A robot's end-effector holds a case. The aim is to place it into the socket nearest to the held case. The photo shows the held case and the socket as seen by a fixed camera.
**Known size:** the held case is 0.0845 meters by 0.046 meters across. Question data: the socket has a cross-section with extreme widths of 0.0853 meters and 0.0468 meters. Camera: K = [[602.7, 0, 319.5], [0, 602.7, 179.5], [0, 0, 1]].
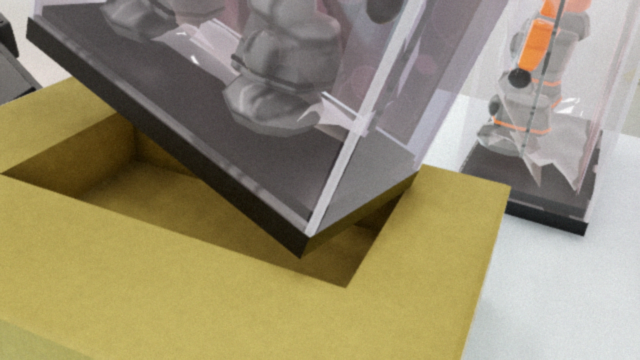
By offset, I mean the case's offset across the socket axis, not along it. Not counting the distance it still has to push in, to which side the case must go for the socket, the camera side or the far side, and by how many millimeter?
To the camera side, 5.4 mm.
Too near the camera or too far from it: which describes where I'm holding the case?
Too far from it.
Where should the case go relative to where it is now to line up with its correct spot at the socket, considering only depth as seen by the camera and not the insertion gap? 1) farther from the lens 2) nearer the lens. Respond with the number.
2
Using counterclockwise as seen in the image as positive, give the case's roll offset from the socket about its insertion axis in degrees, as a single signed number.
-13
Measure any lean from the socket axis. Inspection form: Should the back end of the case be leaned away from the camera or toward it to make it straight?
The back end should be leaned 6° away from the camera.
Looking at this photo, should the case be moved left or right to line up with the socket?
It should be moved left.
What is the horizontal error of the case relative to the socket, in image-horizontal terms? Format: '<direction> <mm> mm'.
right 2.2 mm
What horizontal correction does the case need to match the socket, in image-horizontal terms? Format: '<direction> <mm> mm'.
left 2.2 mm
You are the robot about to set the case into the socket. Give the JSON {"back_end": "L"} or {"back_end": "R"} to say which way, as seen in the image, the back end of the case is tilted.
{"back_end": "R"}
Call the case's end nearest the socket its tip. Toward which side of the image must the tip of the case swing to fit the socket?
Right
